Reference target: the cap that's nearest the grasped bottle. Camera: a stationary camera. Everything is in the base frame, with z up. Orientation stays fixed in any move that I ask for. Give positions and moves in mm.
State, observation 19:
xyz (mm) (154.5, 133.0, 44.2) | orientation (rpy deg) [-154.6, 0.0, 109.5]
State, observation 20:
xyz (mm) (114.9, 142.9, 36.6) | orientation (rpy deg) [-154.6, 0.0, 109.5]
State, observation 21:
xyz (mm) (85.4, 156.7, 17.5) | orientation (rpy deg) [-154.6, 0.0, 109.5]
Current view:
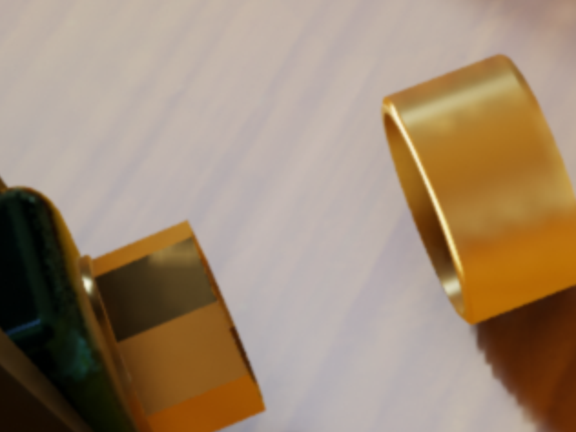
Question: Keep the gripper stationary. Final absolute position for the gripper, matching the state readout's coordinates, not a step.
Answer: (85.4, 156.7, 17.5)
